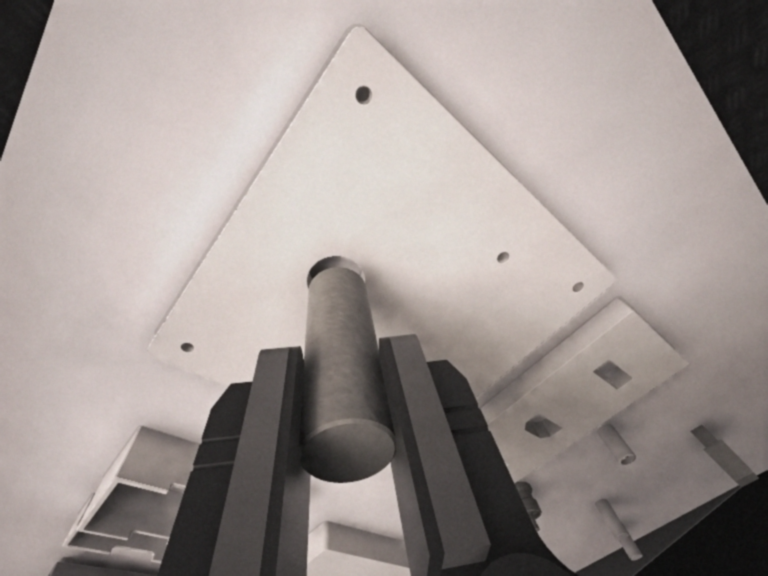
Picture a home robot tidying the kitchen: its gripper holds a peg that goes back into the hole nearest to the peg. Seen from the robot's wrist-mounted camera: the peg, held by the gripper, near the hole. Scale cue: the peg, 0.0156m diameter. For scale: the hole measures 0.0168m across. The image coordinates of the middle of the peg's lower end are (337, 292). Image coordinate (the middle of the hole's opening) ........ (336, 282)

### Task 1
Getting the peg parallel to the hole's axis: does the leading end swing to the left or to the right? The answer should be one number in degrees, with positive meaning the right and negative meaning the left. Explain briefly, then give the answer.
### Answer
Leading end at (337, 292)
30 mm back along its center line: (342, 369)
If it were straight, that would be at (340, 372)
The difference has a component of 2.2 px to the right
At about 5.02 px/mm, that's 2.2 / 5.02 = 0.4 mm
Its tail end leans asin(0.4 / 30) = 1° that way, so its leading end points to the left
=> 1

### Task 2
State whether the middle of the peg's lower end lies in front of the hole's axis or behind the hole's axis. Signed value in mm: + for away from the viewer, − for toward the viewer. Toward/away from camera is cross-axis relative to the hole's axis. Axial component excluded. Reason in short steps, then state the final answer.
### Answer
Leading end at (337, 292), hole at (336, 282)
Gap along the axis ≈ 10.1 mm
Pushed straight in, it lands at (337, 273)
Its miss has a component of 8.6 px toward the viewer
Scale that way ≈ 2.93 px/mm
Offset = 8.6 / 2.93 = 2.9 mm
=> -2.9

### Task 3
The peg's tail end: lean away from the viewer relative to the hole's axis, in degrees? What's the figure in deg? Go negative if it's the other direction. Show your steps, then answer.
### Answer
Leading end at (337, 292)
30 mm back along its center line: (342, 369)
If it were straight, that would be at (340, 372)
The difference has a component of 2.1 px toward the viewer
At about 3.64 px/mm, that's 2.1 / 3.64 = 0.6 mm
Its tail end leans asin(0.6 / 30) = 1° that way, so its leading end points away from the viewer
=> -1

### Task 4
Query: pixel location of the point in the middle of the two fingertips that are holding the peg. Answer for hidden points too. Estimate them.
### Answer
(345, 404)

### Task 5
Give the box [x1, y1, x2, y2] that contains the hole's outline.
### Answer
[307, 256, 364, 305]

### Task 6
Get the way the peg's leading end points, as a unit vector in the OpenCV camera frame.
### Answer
[-0.14, -0.51, 0.85]

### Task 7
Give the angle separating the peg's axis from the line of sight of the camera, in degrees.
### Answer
31°
